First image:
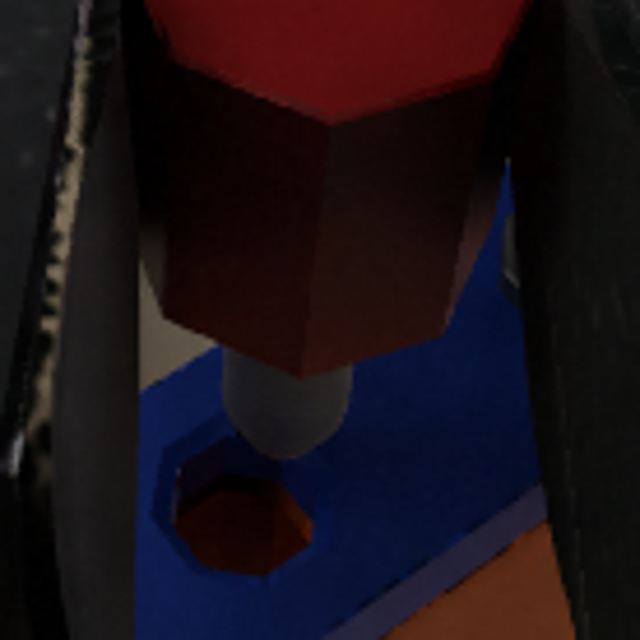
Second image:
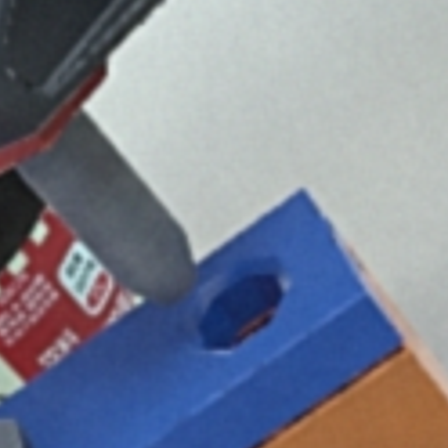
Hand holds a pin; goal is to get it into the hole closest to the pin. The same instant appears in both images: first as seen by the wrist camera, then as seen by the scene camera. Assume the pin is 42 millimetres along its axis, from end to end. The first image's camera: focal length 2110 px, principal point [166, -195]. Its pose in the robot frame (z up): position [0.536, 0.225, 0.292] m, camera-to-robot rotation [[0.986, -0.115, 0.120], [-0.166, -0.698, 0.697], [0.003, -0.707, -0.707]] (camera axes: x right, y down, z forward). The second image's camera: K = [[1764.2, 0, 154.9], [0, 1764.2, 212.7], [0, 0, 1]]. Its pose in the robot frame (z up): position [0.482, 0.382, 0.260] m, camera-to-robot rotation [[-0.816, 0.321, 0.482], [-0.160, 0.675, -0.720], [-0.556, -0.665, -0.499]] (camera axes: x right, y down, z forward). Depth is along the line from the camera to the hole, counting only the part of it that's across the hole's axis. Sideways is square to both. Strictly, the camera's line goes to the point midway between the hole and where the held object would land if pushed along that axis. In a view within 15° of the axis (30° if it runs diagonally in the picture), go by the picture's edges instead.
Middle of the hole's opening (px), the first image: [244, 496]
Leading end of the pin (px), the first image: [281, 427]
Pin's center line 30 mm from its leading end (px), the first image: [315, 111]
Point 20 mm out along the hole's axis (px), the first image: [255, 308]
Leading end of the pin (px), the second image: [178, 289]
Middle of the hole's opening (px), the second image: [234, 304]
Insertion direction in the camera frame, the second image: [0.56, 0.66, 0.50]
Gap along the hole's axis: 4.6 mm
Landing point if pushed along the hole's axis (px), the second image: [209, 325]
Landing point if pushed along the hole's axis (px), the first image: [278, 467]
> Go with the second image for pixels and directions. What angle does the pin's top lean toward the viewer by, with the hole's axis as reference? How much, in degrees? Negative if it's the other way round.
-1
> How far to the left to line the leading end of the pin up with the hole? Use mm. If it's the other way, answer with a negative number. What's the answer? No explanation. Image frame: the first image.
+1.8
